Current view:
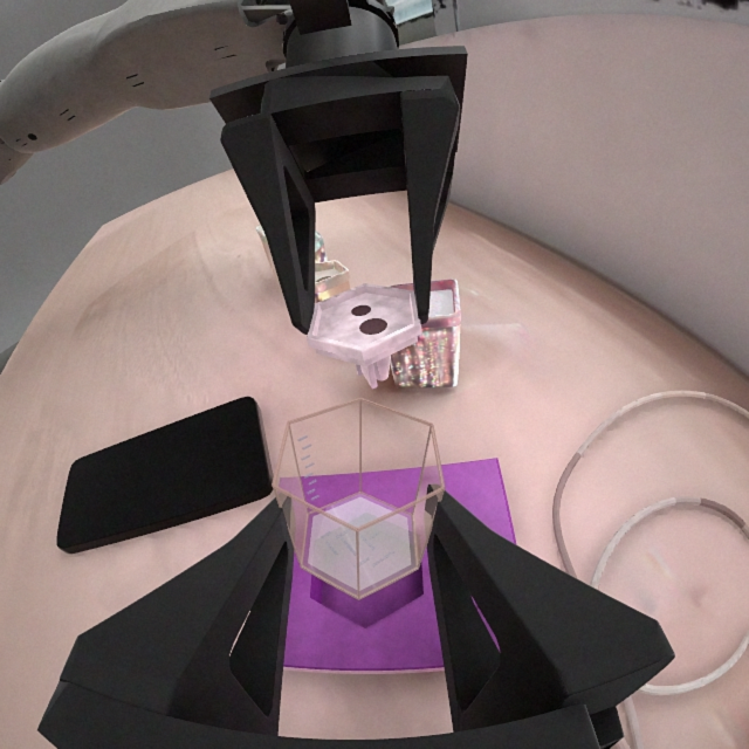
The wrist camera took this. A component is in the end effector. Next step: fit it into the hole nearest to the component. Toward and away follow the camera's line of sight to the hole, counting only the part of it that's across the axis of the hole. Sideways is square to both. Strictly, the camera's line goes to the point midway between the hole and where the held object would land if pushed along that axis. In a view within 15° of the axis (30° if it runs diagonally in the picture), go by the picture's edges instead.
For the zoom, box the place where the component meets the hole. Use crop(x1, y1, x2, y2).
crop(210, 420, 490, 700)
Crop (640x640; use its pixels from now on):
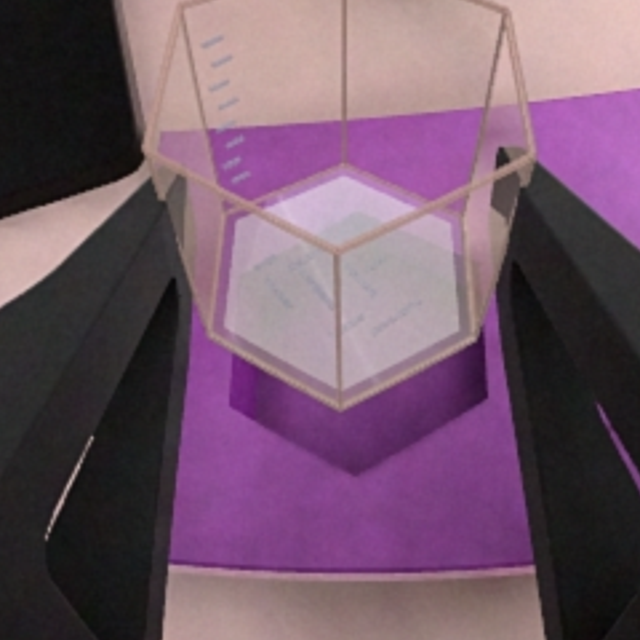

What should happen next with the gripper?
Tilt the component's rear end 13° left and 4° towards the camera, pivoting on its lower end. Shift the component 2.4 mm left and 4.7 mm towards the camera. Then guide it straight in.
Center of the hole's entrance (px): (356, 337)
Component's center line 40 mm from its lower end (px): (341, 96)
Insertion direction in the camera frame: [0.15, 0.73, 0.67]
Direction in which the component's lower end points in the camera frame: [-0.02, 0.83, 0.55]
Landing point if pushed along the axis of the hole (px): (356, 306)
